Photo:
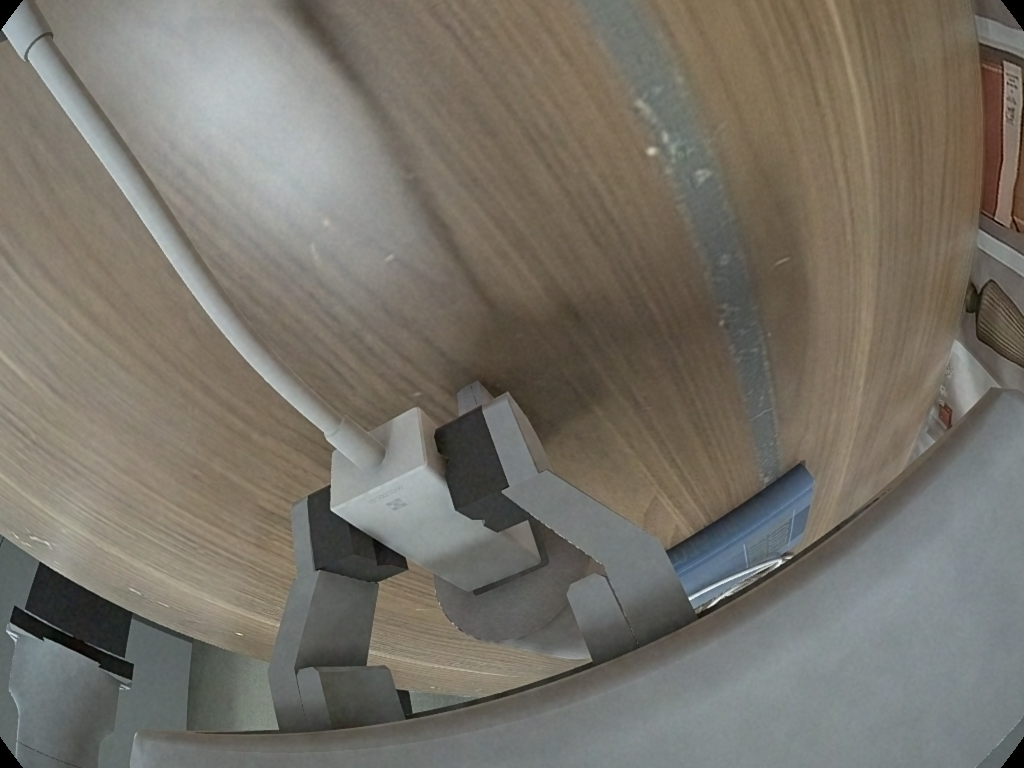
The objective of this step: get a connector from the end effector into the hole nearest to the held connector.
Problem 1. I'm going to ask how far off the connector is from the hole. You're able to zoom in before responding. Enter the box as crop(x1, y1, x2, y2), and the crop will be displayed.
crop(220, 290, 620, 690)
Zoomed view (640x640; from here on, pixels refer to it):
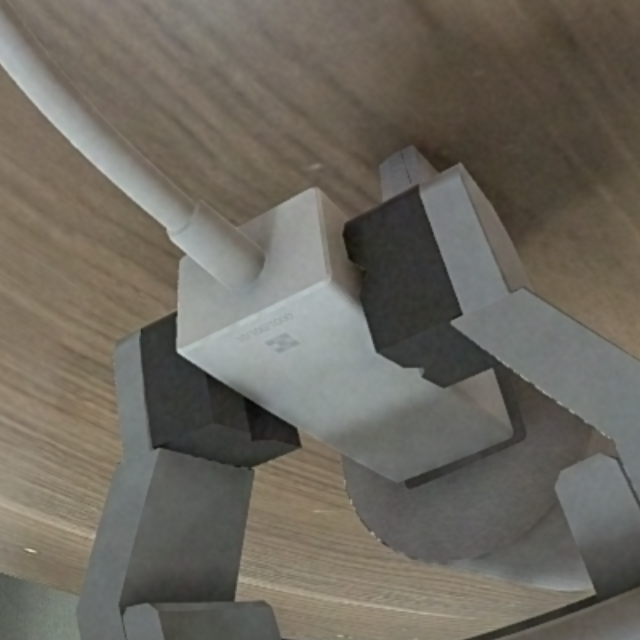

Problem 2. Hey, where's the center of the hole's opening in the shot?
[454, 419]

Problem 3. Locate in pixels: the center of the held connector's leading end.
[443, 419]

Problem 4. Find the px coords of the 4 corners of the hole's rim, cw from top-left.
[390, 402], [500, 347], [528, 437], [406, 491]

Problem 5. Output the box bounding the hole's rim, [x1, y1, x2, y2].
[390, 347, 528, 491]

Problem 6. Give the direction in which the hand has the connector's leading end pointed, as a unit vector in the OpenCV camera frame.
[0.41, 0.62, 0.67]

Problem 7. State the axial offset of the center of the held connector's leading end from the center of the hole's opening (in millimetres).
2.4 mm

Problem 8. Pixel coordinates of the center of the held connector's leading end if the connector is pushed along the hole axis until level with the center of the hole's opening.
[451, 423]

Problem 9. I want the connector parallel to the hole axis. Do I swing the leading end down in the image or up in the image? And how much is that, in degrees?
up, 3 deg

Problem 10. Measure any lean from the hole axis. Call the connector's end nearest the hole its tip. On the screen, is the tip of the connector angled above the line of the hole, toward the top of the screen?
No

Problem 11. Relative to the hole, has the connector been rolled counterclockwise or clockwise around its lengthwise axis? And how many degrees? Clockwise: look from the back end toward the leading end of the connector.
counterclockwise, 1 deg

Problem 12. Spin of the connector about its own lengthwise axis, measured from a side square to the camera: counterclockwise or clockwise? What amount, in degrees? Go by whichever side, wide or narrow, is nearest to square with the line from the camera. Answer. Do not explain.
clockwise, 35 deg

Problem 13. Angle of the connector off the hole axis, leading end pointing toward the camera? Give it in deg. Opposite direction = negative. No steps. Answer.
-6

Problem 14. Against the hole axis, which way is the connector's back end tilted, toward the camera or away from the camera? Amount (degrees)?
toward, 6 deg
